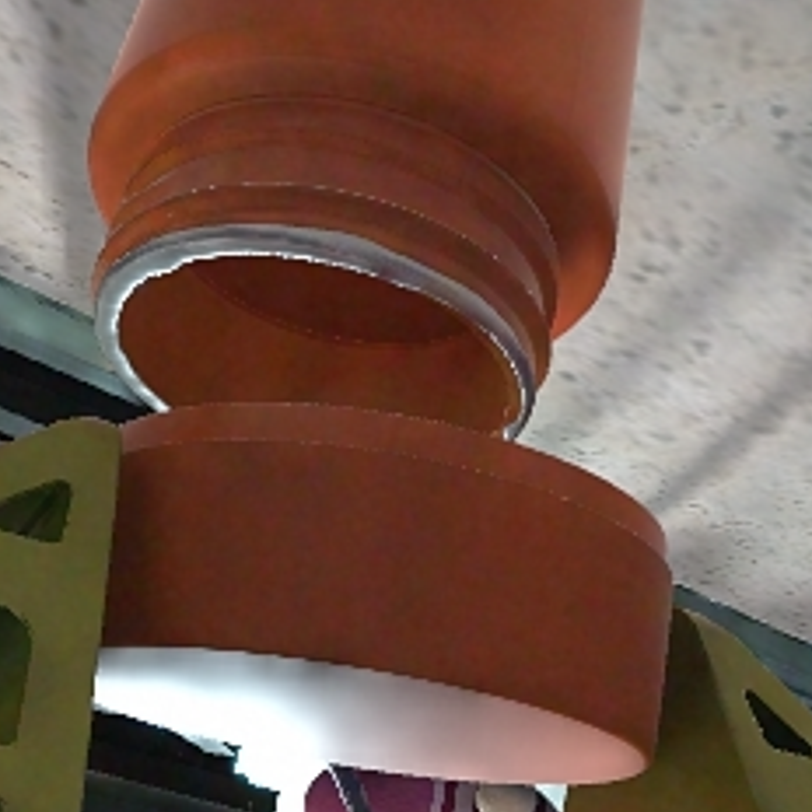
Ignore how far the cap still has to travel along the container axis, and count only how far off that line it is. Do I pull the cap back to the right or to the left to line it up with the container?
left

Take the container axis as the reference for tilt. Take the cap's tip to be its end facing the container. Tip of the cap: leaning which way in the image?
Left

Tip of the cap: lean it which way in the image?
Right

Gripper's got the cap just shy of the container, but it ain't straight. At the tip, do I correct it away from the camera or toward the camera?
Away

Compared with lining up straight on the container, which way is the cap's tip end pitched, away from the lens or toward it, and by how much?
Toward the lens, 7°
